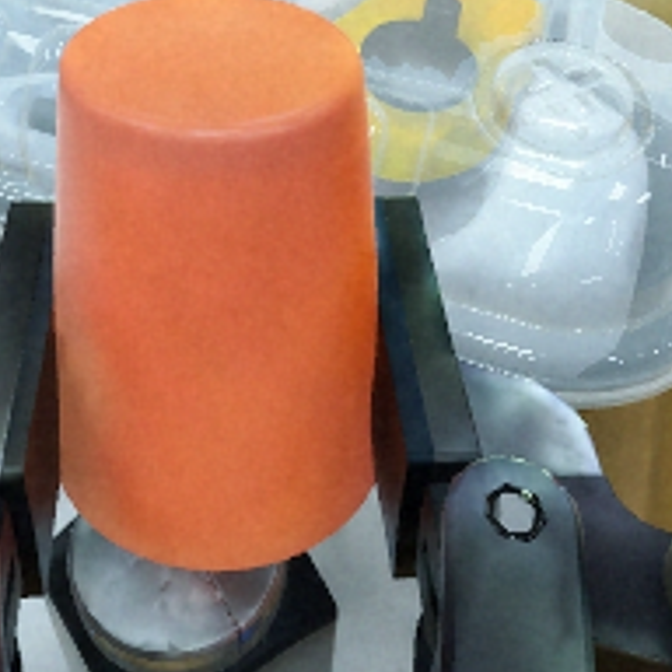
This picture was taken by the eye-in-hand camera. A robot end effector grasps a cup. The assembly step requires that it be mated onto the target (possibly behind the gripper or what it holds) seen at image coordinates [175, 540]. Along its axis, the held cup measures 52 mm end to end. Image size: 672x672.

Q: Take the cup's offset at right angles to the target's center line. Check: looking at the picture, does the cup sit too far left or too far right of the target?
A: Too far right
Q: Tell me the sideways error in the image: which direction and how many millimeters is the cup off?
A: Right, 7.2 mm
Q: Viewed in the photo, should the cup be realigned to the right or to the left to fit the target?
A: Left
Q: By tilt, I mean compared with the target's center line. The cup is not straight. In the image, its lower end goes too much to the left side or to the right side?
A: left
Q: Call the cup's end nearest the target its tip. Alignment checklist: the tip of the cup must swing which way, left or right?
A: right
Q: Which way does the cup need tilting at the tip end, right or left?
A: Right
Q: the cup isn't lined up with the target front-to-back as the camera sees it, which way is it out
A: back, away from the camera
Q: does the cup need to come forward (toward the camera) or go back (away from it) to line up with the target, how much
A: forward, 1.0 mm
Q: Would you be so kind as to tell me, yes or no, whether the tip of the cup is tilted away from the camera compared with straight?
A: No
